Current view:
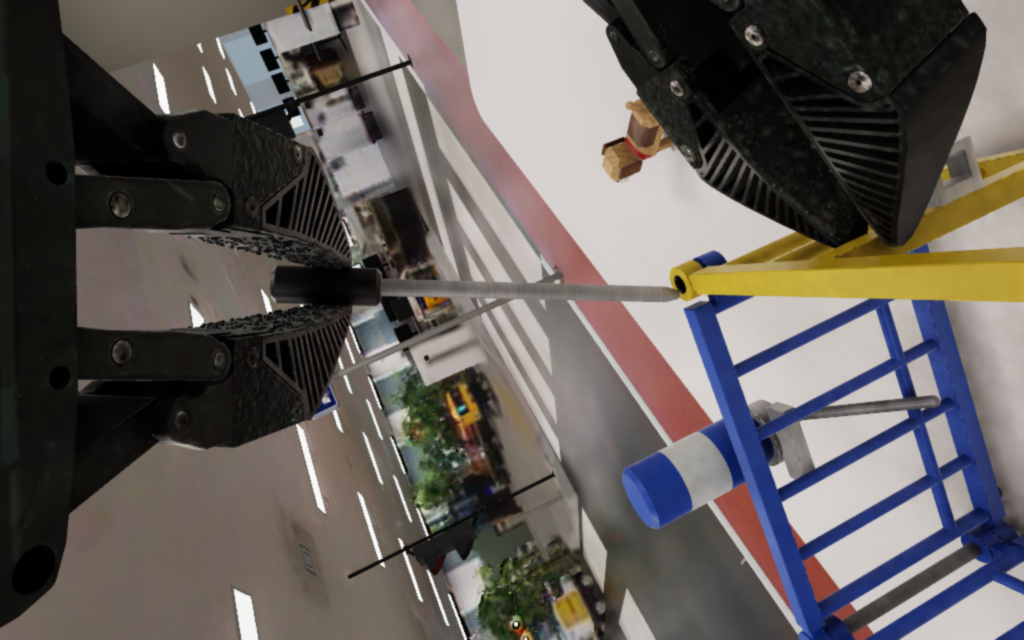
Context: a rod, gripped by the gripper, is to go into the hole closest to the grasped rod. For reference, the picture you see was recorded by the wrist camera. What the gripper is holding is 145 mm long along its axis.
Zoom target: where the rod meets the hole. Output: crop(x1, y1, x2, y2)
crop(590, 260, 700, 370)
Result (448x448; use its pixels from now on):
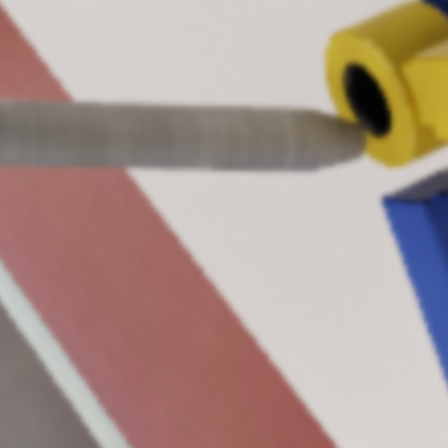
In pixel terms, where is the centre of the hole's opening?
(366, 100)
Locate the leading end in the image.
(358, 141)
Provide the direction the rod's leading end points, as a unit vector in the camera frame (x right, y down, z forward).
[0.98, 0.01, 0.20]
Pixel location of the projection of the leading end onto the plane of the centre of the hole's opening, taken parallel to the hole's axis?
(378, 132)
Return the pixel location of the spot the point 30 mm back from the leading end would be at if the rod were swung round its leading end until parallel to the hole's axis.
(77, 269)
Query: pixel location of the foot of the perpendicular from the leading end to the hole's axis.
(346, 109)
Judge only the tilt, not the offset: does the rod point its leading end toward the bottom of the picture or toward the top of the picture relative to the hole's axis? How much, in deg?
Down, 24°
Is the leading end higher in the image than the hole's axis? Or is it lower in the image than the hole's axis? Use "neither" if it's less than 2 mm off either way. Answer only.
Lower
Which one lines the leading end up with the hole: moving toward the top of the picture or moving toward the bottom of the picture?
Up
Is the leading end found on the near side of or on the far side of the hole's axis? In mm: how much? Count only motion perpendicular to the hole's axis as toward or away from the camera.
Far side, 0.7 mm
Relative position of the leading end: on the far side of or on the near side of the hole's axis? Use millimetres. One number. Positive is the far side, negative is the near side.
0.7
